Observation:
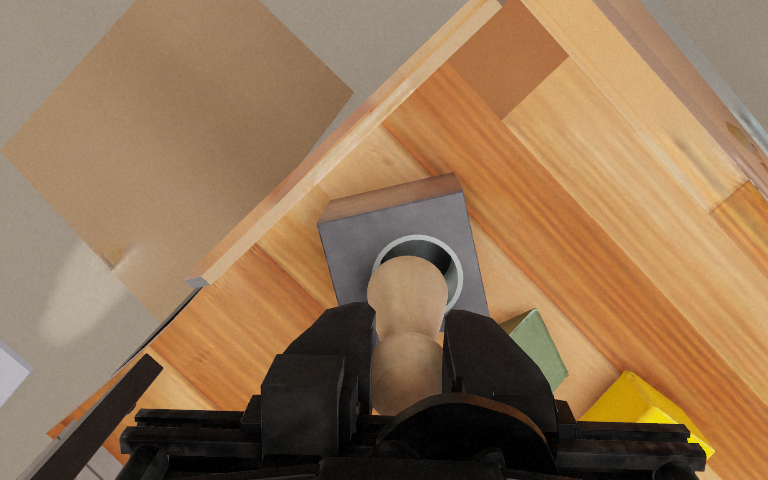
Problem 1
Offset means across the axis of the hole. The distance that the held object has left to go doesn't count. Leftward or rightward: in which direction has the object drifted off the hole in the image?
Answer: Leftward
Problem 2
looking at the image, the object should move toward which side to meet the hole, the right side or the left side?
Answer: the right side
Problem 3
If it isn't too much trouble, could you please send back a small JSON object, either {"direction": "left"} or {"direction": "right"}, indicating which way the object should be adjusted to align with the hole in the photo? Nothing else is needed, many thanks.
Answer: {"direction": "right"}
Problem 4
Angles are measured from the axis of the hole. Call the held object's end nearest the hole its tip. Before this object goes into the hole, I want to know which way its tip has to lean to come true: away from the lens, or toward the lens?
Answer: Away from the lens
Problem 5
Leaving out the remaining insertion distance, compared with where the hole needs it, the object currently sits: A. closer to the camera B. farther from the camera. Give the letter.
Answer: B
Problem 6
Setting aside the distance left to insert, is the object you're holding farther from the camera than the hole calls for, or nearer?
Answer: Farther
